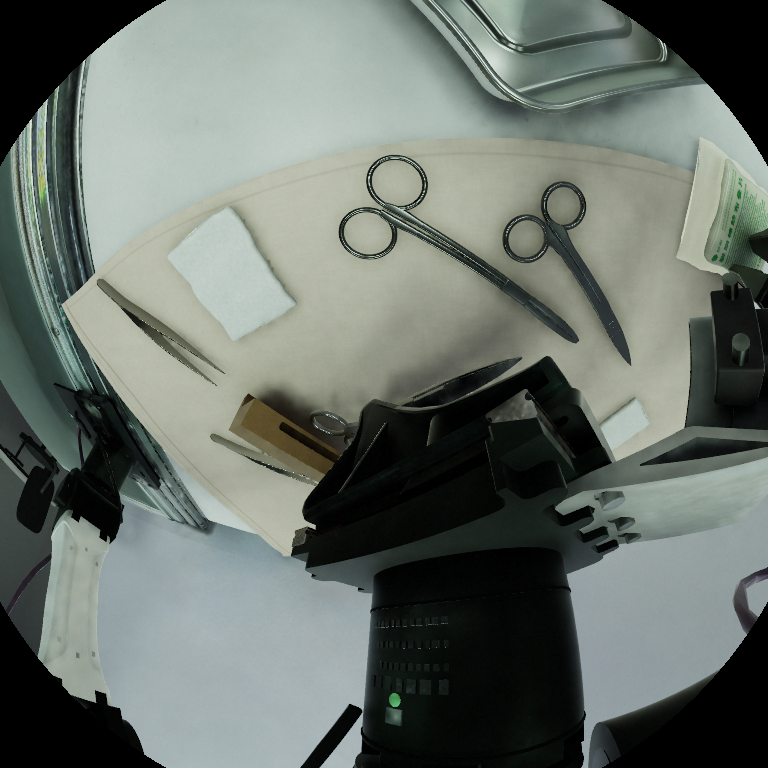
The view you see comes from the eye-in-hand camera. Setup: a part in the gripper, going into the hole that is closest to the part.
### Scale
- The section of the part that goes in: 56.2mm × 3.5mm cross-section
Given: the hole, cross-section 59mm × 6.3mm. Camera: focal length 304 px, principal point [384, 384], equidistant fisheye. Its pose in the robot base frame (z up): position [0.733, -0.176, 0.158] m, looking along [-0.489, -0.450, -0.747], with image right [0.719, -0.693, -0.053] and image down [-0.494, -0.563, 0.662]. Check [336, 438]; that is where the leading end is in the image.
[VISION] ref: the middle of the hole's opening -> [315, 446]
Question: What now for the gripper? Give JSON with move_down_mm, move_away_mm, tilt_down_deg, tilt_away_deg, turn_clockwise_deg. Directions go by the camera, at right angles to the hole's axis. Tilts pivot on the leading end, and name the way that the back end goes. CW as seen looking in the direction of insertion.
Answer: {"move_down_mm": 3.7, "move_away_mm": -14.4, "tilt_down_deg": 8, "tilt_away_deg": -1, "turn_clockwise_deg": 0}
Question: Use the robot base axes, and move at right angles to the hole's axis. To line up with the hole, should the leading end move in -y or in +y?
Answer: +y
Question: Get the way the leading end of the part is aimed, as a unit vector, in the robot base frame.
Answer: [-0.97, -0.06, -0.24]
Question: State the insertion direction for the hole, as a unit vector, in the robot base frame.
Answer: [-0.93, 0.00, -0.36]
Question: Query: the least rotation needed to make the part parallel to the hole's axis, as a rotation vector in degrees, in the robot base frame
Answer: [1, -7, -3]
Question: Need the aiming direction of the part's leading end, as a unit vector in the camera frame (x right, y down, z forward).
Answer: [-0.64, 0.35, 0.68]
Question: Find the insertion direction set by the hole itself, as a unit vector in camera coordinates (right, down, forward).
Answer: [-0.65, 0.22, 0.73]
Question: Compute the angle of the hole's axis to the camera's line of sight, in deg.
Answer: 28.1°
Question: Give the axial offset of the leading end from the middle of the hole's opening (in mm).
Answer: 5.7 mm
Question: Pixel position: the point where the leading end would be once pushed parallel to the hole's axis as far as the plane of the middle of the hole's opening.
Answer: [331, 439]
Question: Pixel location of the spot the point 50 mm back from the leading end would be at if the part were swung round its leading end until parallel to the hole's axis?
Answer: [382, 431]
